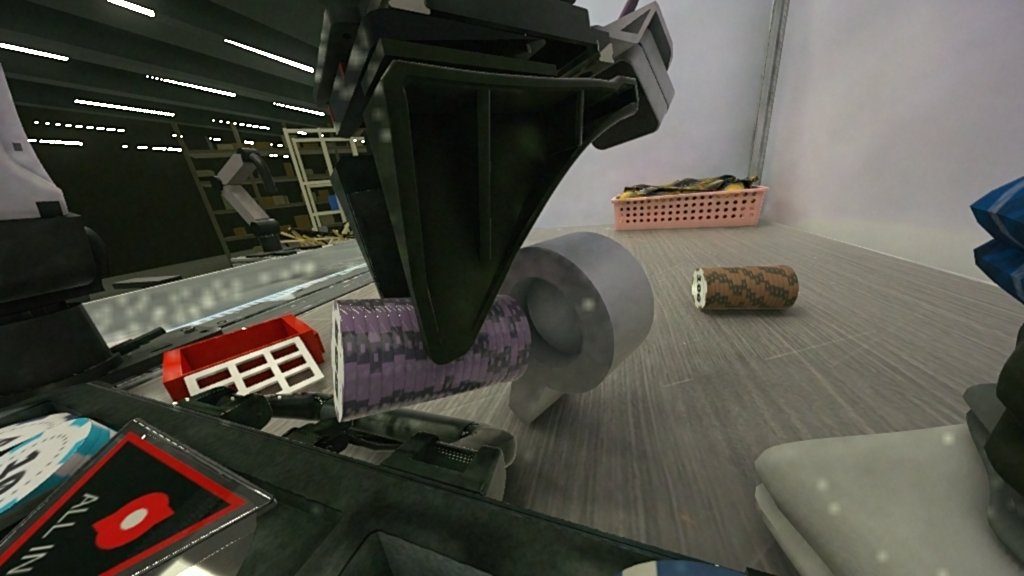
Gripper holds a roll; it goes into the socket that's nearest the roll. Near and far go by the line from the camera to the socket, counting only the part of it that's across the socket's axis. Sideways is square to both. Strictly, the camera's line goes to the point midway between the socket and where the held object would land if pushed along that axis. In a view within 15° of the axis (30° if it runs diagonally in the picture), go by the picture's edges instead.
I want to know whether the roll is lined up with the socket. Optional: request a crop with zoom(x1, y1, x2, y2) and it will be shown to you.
zoom(290, 186, 680, 576)
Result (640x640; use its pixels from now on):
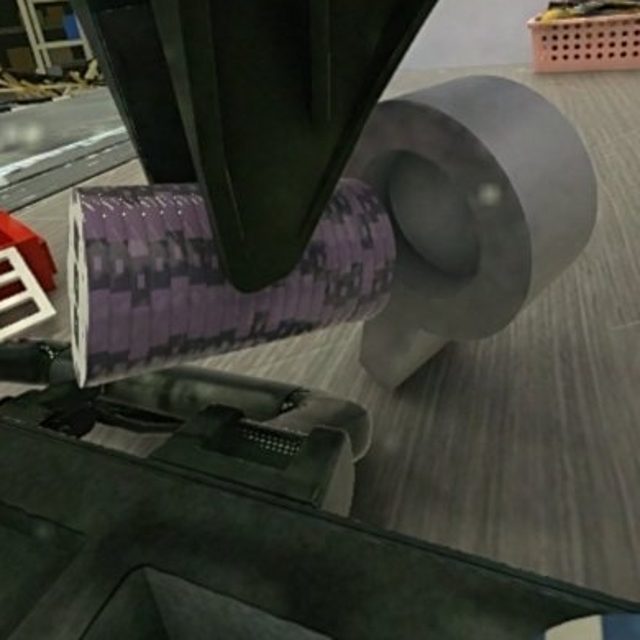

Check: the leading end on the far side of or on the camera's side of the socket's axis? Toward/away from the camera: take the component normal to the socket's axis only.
Far side

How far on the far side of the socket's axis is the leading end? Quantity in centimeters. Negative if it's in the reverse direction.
1.4

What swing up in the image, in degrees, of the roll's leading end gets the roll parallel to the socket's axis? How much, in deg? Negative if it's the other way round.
17

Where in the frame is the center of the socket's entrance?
(412,225)

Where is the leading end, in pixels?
(352,248)

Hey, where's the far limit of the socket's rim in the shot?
(371,247)

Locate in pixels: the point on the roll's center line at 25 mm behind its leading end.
(269,259)

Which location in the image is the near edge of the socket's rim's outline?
(465,196)

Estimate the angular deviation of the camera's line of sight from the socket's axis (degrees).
48

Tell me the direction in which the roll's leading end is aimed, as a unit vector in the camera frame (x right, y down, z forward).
[0.81, -0.01, 0.58]

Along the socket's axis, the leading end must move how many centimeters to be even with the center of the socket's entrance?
1.2 cm

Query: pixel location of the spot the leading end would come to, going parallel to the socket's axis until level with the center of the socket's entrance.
(381,232)
